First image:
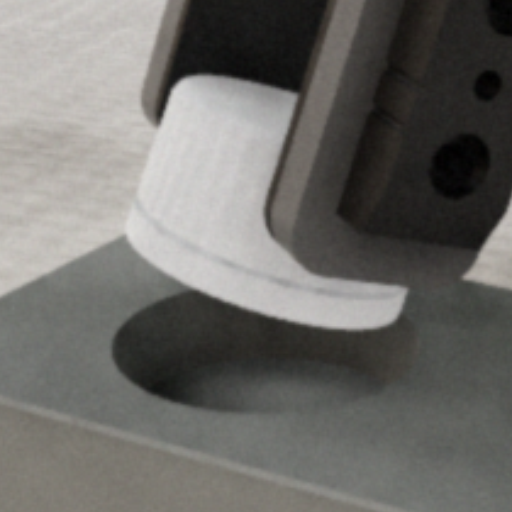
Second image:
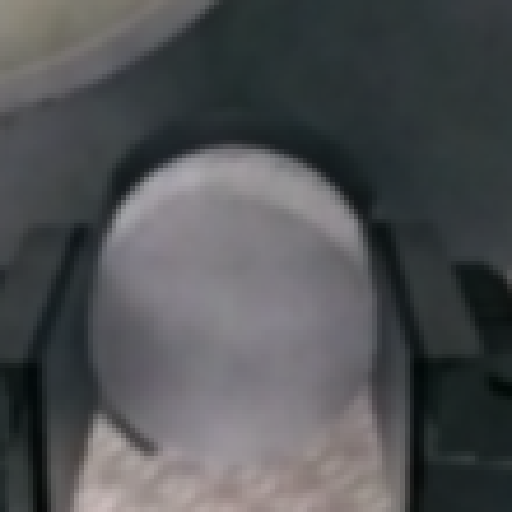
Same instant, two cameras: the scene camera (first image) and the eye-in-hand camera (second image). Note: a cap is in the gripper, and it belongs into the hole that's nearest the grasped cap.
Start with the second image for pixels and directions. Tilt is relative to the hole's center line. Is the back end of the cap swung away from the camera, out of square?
No
